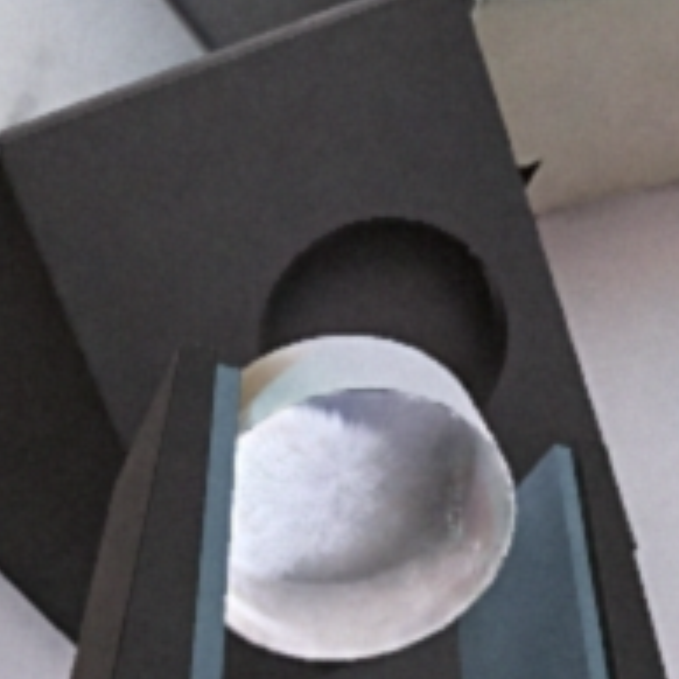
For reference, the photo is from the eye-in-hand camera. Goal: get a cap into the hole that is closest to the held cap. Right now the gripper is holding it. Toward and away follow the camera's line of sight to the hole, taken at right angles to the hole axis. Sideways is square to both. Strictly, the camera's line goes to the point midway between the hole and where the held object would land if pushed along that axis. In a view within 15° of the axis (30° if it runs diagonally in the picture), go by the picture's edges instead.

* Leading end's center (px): (336, 465)
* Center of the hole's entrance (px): (384, 343)
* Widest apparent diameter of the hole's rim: 256 px
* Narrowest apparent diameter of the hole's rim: 240 px
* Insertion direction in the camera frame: [-0.15, -0.21, 0.97]
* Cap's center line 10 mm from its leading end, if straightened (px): (349, 496)
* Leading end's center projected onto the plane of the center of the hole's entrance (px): (297, 374)
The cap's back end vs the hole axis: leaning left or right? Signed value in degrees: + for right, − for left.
-7
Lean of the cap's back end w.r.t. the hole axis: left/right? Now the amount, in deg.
Left, 7°
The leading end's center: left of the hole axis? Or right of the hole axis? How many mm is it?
Left, 14.4 mm
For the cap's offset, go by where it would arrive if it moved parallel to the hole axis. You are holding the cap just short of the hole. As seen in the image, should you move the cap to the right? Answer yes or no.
Yes
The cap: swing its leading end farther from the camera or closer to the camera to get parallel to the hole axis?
Farther
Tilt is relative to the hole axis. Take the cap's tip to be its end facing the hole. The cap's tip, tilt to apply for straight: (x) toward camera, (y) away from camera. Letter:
y
